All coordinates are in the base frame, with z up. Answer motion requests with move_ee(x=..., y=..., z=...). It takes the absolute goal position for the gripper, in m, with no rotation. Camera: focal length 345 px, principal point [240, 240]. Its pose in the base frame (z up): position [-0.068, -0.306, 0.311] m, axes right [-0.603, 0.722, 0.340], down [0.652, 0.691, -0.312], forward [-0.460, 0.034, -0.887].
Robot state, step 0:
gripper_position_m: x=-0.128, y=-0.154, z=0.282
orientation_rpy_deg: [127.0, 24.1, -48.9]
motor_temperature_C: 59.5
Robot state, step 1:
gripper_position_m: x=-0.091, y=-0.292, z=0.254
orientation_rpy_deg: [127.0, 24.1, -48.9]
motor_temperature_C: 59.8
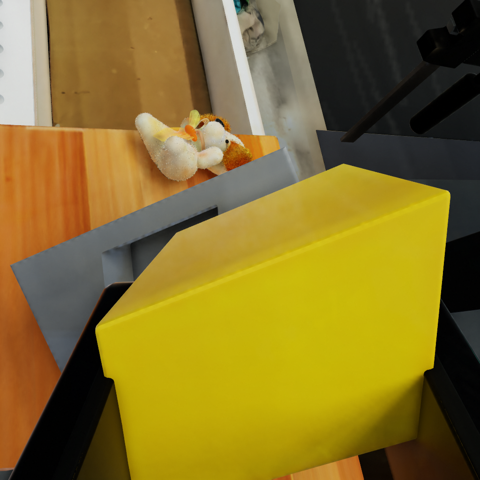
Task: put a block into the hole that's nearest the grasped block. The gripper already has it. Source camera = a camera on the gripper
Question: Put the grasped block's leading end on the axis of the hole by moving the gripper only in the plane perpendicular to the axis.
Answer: move_ee(x=-0.068, y=-0.307, z=0.238)
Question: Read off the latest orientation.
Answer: [127.0, 24.1, -48.9]
